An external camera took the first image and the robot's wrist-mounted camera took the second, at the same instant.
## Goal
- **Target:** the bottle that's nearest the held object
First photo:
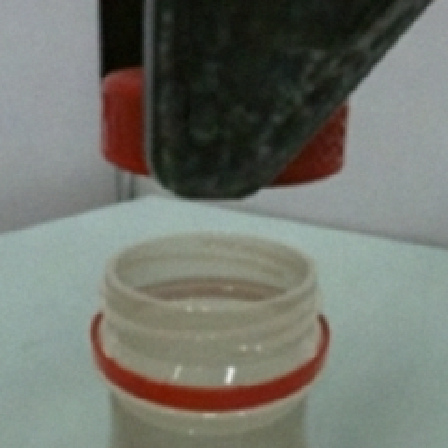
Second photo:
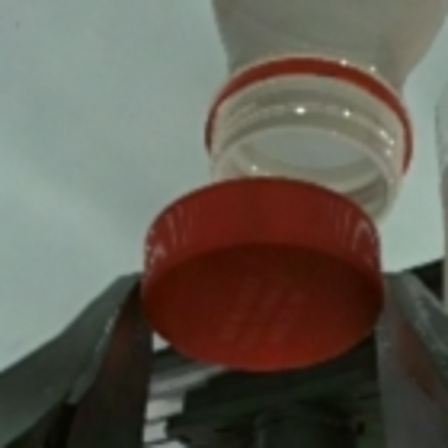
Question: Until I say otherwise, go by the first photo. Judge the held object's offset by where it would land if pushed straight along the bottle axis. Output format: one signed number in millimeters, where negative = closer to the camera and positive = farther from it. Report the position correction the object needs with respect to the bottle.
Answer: -6.3
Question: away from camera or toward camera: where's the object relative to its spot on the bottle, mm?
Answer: away from camera, 6.3 mm
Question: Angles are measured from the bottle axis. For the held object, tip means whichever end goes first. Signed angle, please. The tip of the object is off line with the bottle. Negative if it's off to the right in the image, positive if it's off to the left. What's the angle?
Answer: 3°
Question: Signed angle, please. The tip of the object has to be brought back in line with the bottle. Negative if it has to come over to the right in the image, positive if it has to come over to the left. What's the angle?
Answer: -3°
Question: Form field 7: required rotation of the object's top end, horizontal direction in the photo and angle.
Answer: Left, 3°
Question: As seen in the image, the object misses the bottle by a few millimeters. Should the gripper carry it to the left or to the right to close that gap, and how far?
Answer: To the left, 1.6 mm
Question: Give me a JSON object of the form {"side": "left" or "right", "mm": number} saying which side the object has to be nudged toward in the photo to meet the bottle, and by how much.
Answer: {"side": "left", "mm": 1.6}
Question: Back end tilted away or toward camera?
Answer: toward
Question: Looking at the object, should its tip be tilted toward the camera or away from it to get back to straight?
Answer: toward
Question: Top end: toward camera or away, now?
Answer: toward
